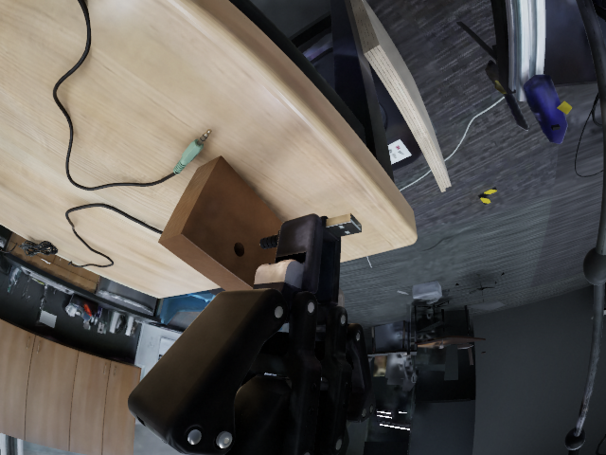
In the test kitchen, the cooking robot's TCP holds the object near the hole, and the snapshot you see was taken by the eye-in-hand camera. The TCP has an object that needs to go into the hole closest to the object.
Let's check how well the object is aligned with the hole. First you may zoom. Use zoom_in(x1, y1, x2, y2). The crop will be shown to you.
zoom_in(190, 190, 290, 290)
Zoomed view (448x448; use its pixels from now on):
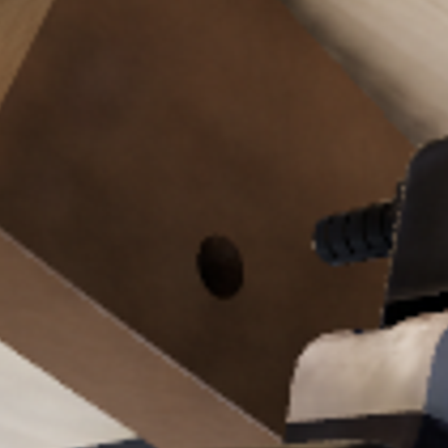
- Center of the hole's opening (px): [220, 266]
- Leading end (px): [328, 241]
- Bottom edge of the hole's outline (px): [228, 299]
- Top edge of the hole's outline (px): [213, 234]
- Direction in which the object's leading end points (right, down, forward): [-0.82, 0.20, 0.54]
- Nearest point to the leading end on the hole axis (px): [342, 240]
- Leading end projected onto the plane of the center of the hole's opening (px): [206, 268]

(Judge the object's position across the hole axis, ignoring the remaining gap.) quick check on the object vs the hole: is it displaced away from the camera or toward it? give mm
toward the camera, 3.0 mm

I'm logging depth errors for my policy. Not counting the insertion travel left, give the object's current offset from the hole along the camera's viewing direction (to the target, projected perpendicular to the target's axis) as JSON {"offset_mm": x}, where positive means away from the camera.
{"offset_mm": -3.0}
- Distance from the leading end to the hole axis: 3.0 mm
